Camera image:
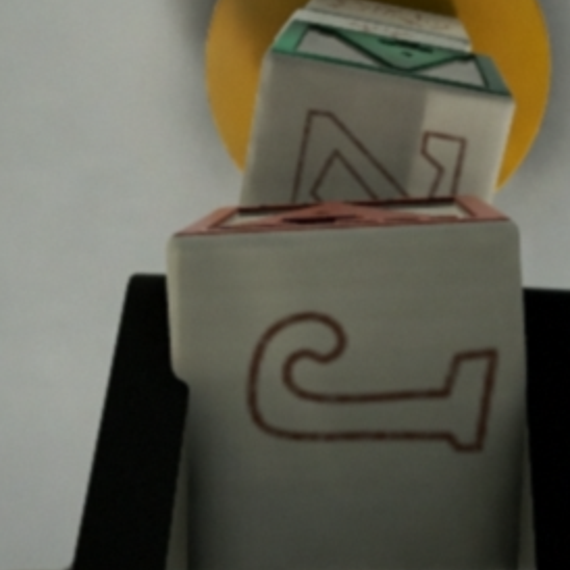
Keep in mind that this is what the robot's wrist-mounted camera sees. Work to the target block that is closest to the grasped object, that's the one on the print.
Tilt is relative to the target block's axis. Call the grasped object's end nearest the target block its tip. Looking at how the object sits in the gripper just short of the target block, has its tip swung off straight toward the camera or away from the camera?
Its tip has swung 13° away from the camera.
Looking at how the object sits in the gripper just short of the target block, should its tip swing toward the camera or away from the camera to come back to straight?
Its tip should swing 13° toward the camera.
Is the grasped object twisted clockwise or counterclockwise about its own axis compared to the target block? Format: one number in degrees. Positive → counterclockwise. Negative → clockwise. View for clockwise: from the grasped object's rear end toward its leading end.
14
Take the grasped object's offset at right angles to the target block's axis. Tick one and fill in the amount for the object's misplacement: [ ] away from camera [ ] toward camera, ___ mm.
Away from camera, 13 mm
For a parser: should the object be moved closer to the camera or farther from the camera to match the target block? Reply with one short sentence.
It should be moved closer to the camera.
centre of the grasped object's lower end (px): x=353, y=333
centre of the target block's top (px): x=365, y=196
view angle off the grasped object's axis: 12 degrees
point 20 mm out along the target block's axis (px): x=359, y=253
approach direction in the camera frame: [0.09, -0.26, 0.96]
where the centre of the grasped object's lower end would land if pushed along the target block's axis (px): x=356, y=297
